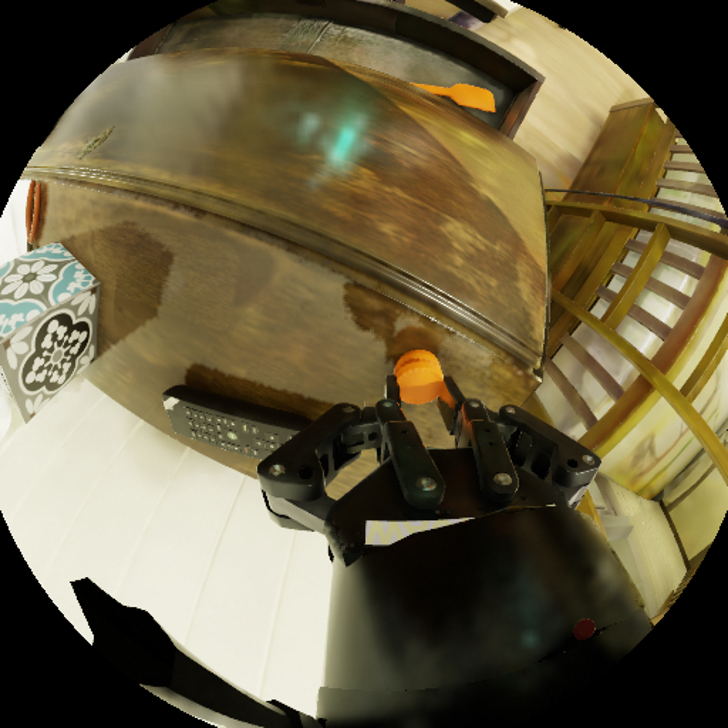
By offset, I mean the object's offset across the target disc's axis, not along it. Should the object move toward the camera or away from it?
away

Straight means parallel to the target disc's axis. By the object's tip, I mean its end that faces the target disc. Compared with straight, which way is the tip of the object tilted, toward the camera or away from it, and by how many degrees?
Toward the camera, 8°

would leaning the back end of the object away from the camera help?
no
